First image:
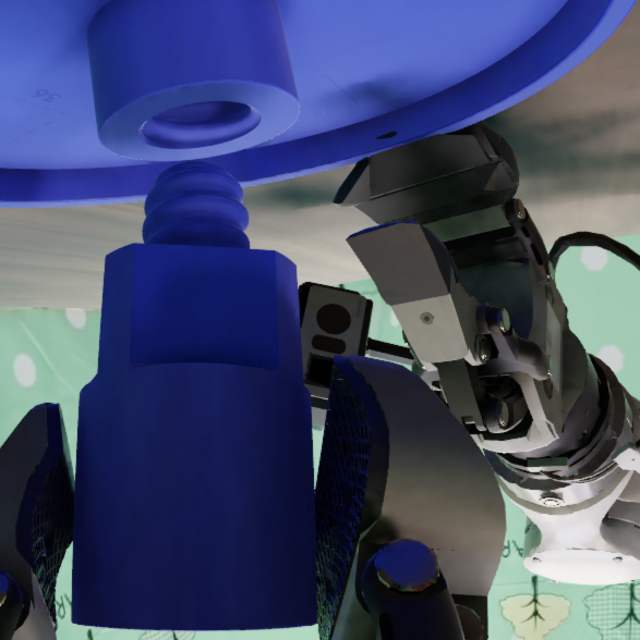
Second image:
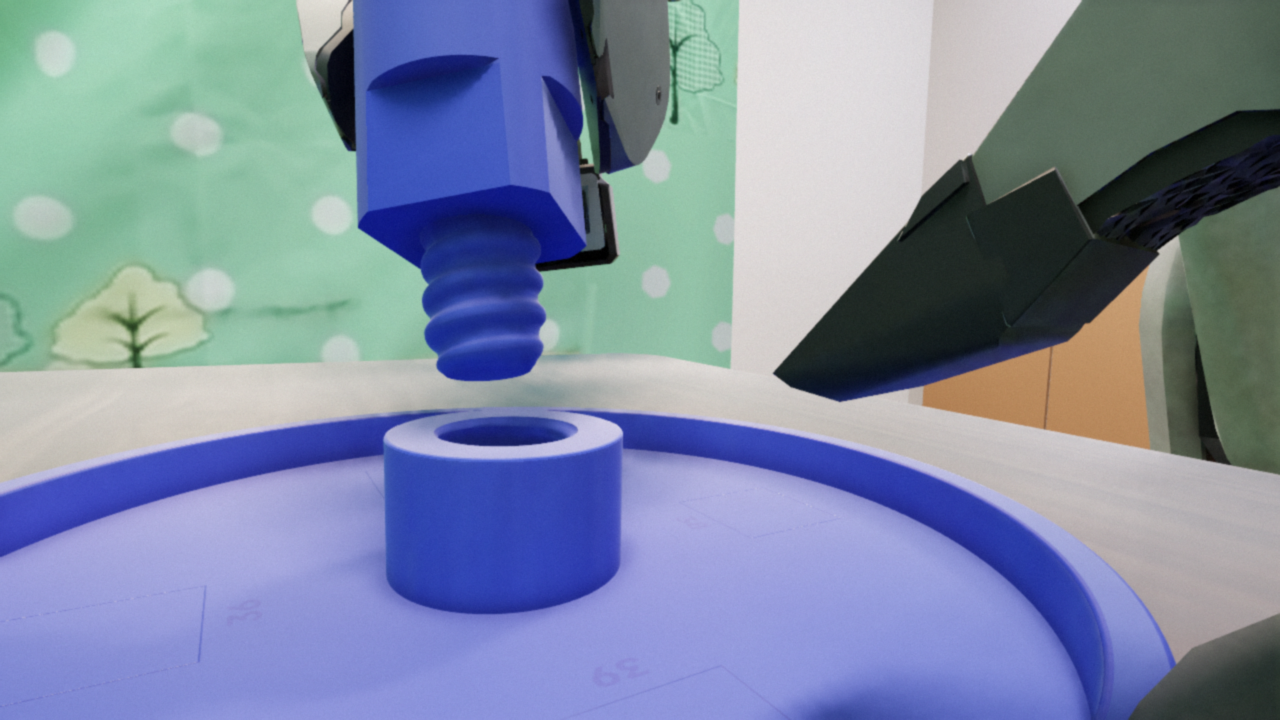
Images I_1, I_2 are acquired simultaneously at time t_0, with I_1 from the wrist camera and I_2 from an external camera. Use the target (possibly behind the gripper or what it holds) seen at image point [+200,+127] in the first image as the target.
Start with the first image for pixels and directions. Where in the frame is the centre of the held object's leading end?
[195, 182]
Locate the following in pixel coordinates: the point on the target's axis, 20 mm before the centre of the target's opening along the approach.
[214, 214]
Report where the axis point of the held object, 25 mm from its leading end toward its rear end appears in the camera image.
[195, 285]
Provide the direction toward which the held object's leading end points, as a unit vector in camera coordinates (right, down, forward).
[0.00, -0.96, 0.29]
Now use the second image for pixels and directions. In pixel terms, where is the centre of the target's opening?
[507, 430]
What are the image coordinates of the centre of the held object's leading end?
[488, 372]
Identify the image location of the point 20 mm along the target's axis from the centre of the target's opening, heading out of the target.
[507, 323]
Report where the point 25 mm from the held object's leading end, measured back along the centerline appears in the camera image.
[480, 242]
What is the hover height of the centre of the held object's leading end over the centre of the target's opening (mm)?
11 mm
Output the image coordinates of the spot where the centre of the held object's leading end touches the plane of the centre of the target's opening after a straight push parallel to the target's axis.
[488, 434]
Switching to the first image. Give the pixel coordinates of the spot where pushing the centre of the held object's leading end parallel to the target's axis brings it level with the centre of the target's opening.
[188, 134]
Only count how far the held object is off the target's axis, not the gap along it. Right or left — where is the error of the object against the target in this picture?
Left
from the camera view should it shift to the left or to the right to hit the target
to the right
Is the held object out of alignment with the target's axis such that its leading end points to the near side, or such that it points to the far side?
Far side
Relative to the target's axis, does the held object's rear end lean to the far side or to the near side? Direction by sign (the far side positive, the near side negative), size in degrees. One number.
-18
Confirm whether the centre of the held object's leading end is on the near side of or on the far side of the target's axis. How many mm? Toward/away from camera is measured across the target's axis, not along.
Far side, 3 mm
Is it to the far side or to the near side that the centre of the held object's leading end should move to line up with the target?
Near side
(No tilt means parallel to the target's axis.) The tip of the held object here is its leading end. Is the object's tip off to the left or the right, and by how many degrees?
The right, 7°
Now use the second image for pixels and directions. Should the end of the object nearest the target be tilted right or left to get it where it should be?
left
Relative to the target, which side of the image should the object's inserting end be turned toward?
Left
